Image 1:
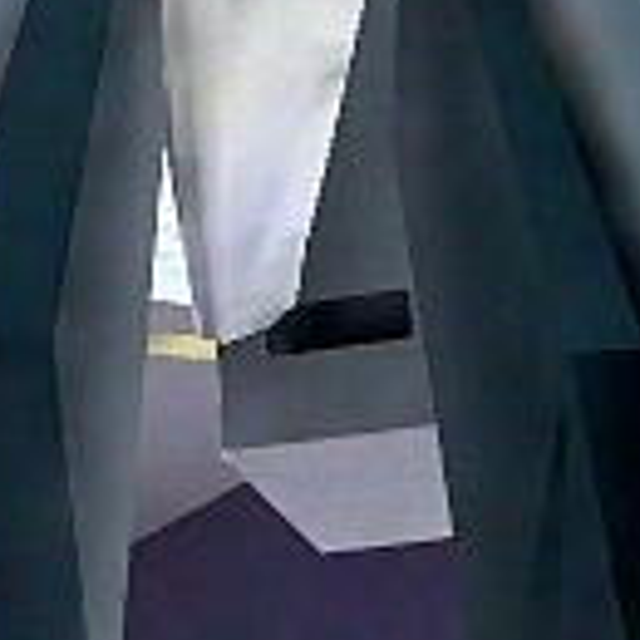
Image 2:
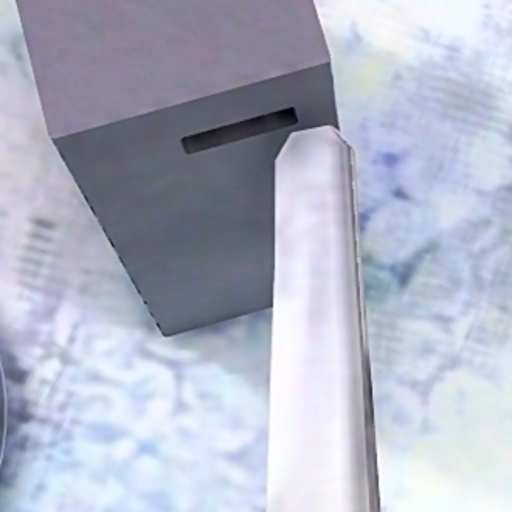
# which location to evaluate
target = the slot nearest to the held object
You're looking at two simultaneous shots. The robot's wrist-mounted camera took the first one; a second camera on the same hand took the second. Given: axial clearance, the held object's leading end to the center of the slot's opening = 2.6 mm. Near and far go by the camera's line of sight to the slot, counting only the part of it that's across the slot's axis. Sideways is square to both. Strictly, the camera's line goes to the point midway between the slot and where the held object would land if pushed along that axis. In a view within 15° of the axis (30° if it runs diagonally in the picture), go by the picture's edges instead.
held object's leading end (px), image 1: (244, 322)
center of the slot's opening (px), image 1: (337, 323)
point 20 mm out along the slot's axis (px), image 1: (293, 242)
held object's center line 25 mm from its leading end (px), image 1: (249, 215)
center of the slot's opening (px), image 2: (239, 131)
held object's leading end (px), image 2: (314, 132)
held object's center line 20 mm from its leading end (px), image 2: (317, 294)
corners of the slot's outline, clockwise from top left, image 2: (179, 138), (295, 105), (298, 123), (185, 155)
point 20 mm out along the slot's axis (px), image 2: (284, 286)
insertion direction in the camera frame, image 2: [-0.27, -0.91, 0.30]
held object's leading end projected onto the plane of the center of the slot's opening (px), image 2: (308, 112)
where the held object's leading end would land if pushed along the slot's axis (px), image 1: (251, 331)
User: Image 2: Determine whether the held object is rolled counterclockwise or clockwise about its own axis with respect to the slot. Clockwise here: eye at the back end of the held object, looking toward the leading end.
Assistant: counterclockwise
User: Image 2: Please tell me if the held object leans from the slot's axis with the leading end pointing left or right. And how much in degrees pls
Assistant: 14° right
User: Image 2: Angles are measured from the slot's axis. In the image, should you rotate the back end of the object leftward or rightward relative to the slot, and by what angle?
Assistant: Rightward, 14°
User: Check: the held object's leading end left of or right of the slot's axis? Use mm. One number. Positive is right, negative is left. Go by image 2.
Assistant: +8.3
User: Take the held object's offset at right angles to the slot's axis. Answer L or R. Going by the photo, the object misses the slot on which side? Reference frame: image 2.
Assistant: R
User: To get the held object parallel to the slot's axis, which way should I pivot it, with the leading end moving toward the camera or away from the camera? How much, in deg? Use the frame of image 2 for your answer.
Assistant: 1° toward
